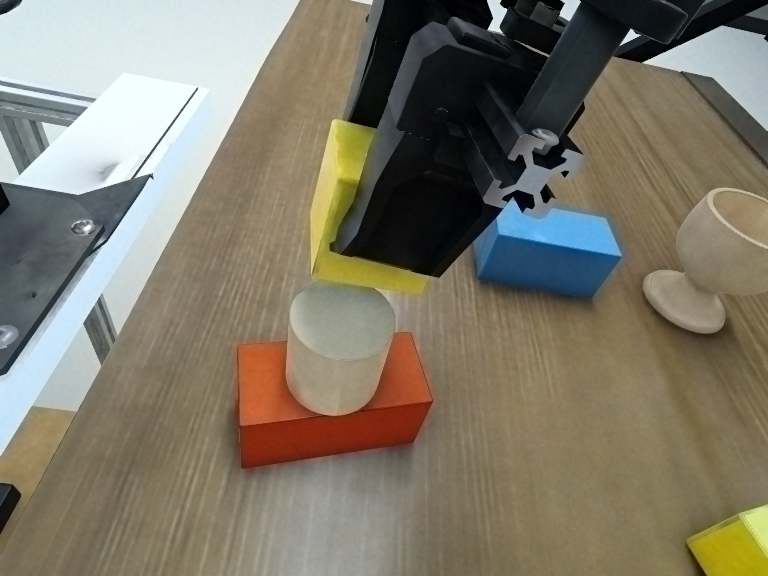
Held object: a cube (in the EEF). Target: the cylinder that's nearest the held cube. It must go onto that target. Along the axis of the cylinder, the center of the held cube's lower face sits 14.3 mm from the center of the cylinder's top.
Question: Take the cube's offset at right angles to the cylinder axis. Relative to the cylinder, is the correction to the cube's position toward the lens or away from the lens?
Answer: Toward the lens

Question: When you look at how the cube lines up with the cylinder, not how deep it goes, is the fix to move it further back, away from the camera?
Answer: No

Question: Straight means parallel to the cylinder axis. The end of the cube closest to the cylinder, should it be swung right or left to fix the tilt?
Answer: It should be swung right.

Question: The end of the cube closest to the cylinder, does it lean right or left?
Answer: It leans left.

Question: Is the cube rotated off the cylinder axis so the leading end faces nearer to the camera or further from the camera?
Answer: nearer

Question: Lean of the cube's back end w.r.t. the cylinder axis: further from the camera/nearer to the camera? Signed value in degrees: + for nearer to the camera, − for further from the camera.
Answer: -6
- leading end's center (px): [363, 251]
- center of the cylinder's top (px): [343, 315]
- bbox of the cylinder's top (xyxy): [289, 276, 395, 359]
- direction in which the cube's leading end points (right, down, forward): [-0.29, 0.72, 0.63]
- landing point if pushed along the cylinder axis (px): [355, 287]
